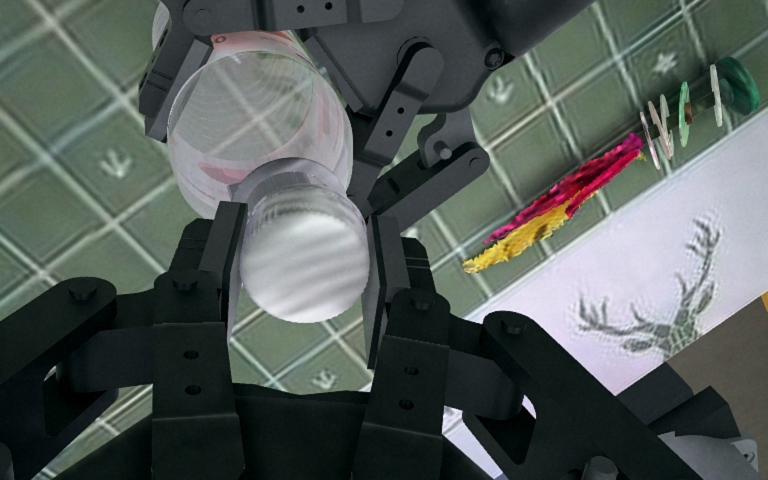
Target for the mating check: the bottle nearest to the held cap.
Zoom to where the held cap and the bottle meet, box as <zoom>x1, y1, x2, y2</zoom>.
<zoom>170, 100, 420, 350</zoom>
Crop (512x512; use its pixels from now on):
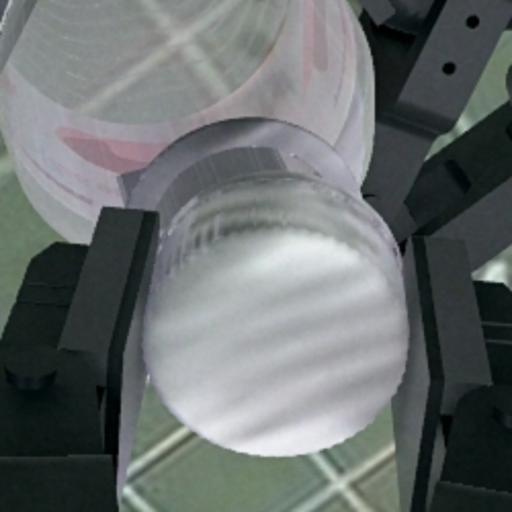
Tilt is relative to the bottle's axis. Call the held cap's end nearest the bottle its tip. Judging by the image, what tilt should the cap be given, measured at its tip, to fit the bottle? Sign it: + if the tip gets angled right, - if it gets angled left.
-12°
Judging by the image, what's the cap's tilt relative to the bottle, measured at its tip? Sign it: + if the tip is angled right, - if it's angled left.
12°
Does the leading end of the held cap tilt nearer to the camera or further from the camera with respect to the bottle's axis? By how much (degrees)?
Further, 4°
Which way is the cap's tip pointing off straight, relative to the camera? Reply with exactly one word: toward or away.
away
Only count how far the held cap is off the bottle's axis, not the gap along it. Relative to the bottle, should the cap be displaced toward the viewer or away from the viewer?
Away from the viewer
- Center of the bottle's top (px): (245, 234)
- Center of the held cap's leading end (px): (278, 284)
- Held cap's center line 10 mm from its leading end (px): (277, 324)
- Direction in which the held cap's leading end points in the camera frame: [-0.07, -0.48, 0.87]
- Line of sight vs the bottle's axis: 29°
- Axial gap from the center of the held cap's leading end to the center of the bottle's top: 20 mm
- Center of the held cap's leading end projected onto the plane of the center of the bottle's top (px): (250, 214)
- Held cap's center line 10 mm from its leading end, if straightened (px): (295, 323)
